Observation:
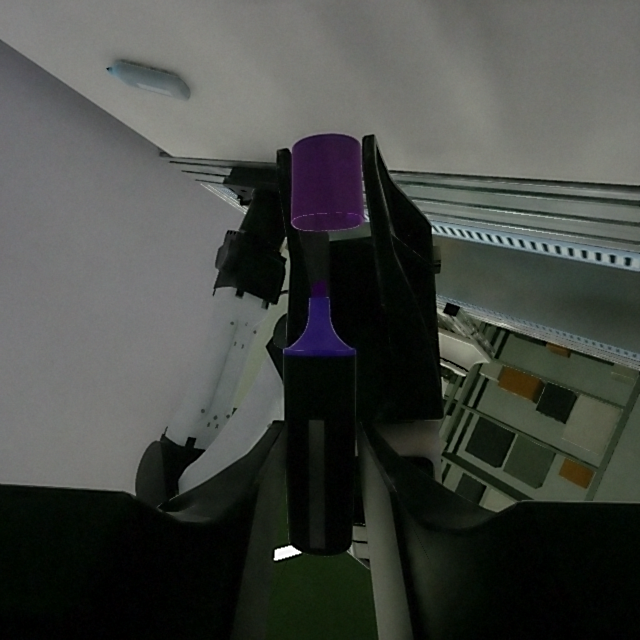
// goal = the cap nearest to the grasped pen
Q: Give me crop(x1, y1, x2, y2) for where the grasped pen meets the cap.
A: crop(200, 150, 400, 350)
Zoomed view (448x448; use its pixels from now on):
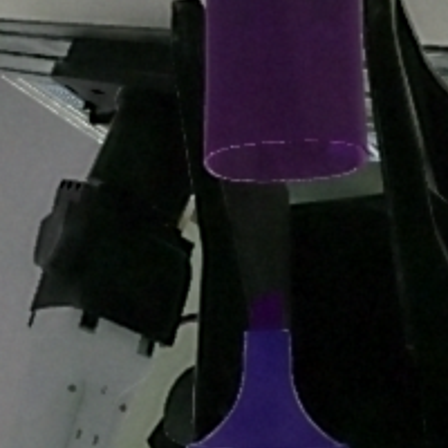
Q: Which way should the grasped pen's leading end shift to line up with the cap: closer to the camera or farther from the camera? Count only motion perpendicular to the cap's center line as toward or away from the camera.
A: closer
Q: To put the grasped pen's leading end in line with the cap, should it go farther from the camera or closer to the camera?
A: closer
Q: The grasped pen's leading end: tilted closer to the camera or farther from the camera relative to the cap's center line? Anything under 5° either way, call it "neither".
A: closer
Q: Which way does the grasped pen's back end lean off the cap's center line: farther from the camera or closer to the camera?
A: farther
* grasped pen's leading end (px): (267, 291)
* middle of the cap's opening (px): (286, 162)
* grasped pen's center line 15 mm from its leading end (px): (268, 380)
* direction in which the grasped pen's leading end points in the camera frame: [0.00, -1.00, -0.01]
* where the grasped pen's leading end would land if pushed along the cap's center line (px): (266, 179)
